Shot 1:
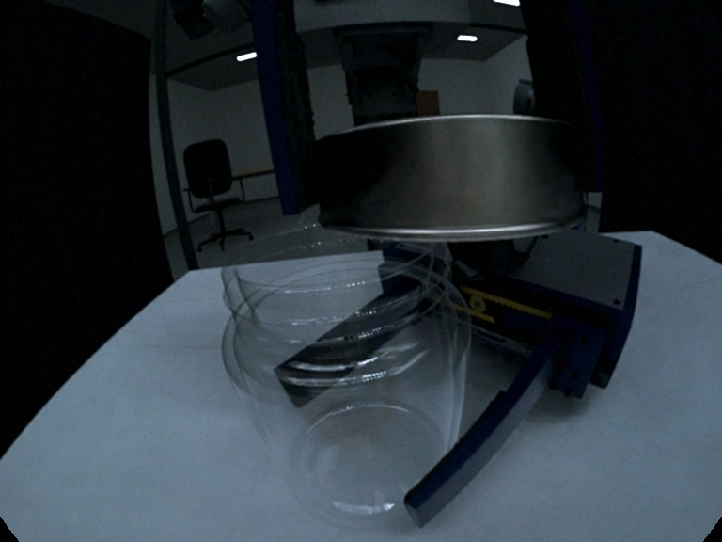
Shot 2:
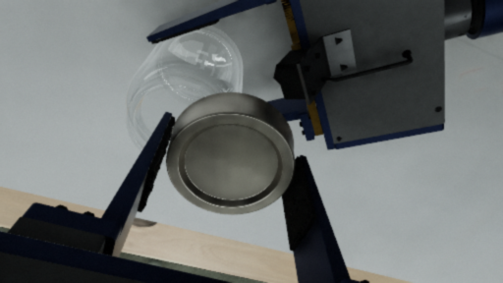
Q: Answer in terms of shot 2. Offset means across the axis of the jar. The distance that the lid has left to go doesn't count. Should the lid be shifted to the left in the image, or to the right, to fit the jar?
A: It should be shifted to the left.
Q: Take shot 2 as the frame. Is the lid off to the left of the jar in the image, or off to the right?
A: It's off to the right.
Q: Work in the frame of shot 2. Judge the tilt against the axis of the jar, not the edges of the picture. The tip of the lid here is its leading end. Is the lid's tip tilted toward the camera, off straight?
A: No.
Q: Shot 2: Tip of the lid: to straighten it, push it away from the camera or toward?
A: Toward
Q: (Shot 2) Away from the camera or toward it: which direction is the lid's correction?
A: Toward the camera.
